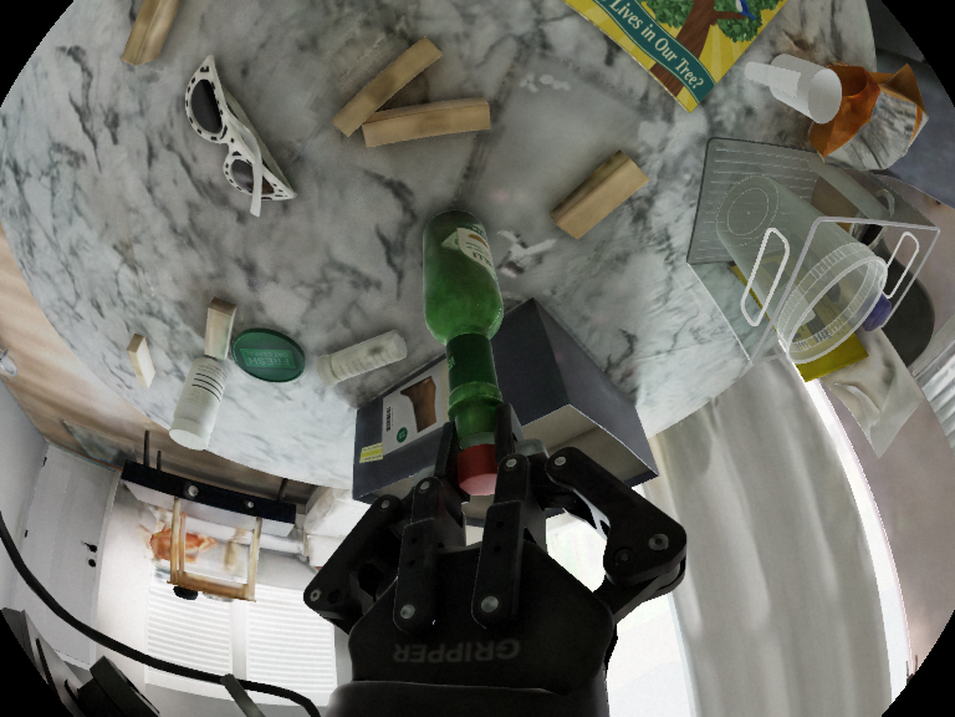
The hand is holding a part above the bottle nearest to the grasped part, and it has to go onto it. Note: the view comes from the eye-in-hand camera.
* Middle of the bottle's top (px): (480, 442)
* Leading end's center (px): (483, 456)
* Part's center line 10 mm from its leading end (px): (485, 476)
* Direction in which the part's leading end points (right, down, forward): [-0.09, -0.72, 0.69]
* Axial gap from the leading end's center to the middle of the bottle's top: 7.0 mm
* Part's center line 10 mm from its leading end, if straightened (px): (485, 476)
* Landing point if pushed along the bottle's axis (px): (481, 442)
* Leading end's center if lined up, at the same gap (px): (482, 455)
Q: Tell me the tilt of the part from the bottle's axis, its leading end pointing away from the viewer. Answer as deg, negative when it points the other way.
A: 5
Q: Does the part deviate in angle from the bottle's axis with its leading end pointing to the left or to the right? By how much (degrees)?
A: 1° right
